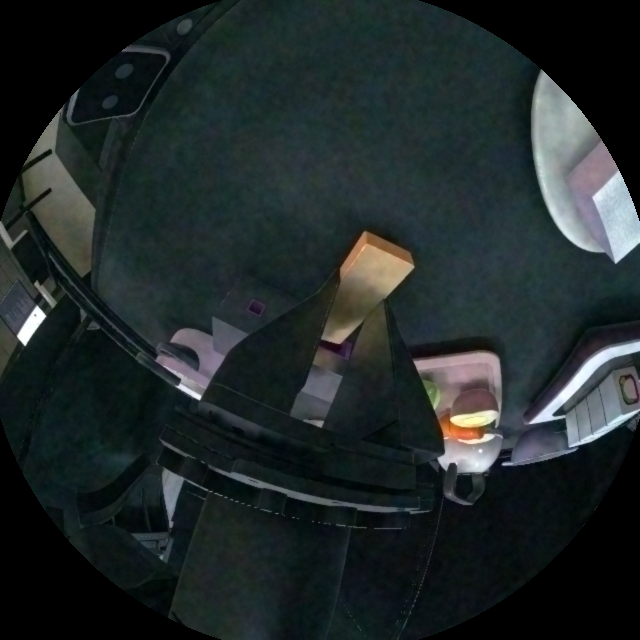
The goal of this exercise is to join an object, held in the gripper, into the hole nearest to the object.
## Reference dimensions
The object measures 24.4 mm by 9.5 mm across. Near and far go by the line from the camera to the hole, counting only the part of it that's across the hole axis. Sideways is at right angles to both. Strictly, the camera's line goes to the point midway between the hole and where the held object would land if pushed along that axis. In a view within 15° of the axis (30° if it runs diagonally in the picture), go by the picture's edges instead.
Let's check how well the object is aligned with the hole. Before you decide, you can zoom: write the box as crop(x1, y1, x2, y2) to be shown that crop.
crop(250, 220, 410, 380)
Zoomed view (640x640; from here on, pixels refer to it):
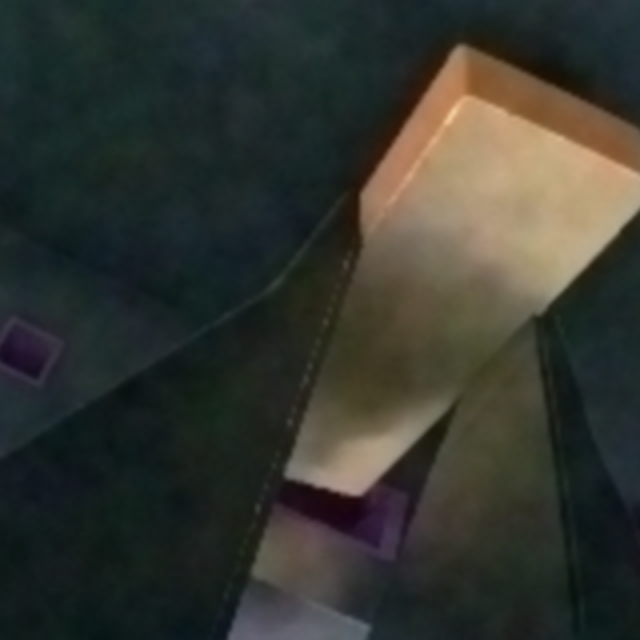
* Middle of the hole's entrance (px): (316, 489)
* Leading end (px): (292, 453)
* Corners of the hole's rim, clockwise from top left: (253, 428), (392, 494), (379, 549), (234, 483)
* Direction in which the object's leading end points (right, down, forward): [-0.36, 0.51, 0.78]
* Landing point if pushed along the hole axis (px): (290, 455)
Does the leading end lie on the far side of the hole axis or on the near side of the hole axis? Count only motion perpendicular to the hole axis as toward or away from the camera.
Far side
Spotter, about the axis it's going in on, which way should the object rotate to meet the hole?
Clockwise
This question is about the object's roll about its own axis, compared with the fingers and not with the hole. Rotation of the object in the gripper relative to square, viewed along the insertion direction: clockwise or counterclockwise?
Counterclockwise
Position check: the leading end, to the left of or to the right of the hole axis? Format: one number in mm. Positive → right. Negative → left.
-7
